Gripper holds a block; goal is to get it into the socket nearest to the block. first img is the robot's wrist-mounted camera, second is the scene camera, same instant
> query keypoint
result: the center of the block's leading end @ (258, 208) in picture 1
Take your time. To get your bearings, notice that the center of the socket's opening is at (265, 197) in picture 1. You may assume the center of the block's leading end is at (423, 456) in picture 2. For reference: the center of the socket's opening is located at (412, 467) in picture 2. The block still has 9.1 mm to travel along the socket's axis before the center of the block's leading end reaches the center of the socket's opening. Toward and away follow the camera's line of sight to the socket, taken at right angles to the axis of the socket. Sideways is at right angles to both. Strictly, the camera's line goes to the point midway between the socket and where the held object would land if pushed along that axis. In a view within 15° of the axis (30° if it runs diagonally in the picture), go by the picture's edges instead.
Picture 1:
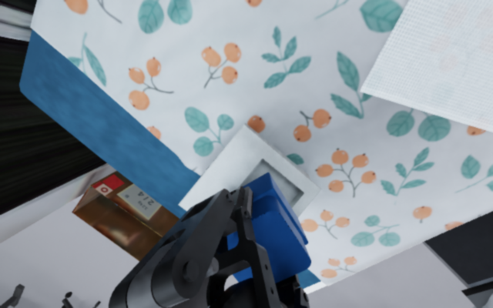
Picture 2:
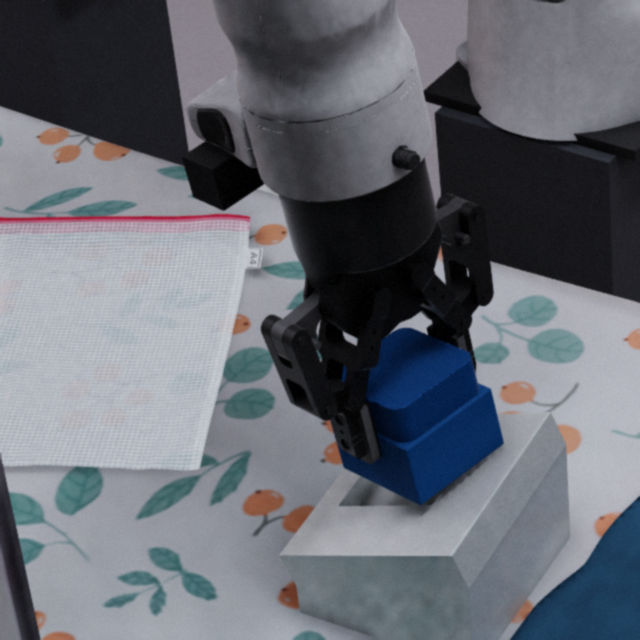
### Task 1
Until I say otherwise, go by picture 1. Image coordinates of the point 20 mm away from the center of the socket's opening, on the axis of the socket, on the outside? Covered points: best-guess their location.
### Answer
(269, 204)
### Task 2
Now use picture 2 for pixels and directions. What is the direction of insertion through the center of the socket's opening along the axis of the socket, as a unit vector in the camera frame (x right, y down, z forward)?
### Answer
[0.42, 0.80, 0.43]
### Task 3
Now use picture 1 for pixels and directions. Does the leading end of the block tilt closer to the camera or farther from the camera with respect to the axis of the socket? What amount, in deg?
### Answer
Closer, 8°
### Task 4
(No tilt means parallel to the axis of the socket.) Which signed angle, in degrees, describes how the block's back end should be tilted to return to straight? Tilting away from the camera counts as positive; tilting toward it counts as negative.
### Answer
-8°
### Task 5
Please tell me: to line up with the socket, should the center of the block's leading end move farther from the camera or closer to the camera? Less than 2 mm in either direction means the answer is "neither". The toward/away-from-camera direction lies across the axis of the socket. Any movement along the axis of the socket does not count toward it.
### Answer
Closer
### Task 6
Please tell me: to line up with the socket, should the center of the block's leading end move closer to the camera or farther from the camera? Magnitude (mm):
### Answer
Closer, 4.4 mm
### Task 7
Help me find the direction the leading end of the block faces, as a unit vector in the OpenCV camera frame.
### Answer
[0.03, -0.26, 0.97]
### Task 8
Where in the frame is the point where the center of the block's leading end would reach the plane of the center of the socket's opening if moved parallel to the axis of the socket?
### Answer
(257, 205)
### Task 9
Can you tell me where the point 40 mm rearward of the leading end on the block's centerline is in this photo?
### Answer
(260, 236)
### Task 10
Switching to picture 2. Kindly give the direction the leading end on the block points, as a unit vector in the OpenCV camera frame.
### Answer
[0.23, 0.82, 0.52]
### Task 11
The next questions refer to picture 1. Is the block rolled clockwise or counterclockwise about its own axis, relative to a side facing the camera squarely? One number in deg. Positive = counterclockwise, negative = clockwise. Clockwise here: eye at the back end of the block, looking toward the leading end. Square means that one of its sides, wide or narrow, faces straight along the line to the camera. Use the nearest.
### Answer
+28
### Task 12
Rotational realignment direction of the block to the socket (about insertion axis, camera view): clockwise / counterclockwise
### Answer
counterclockwise
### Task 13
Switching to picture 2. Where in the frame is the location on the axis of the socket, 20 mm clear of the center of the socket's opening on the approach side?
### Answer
(397, 438)
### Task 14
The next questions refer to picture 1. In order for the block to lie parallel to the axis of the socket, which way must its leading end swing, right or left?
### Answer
Left
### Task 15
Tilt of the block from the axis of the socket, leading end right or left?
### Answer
Right
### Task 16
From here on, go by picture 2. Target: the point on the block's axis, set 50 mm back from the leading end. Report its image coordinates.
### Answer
(403, 380)
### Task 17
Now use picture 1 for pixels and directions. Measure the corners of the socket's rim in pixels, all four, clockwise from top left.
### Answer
(262, 158), (304, 192), (269, 235), (226, 202)
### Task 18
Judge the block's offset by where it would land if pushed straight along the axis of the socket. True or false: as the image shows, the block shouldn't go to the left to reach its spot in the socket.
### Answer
True
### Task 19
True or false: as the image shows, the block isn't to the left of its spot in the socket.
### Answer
False
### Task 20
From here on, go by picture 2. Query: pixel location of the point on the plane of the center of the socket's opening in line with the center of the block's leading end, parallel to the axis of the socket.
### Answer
(430, 469)
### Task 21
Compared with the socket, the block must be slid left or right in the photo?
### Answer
Left
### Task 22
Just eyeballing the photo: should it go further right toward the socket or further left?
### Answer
It should go further left.
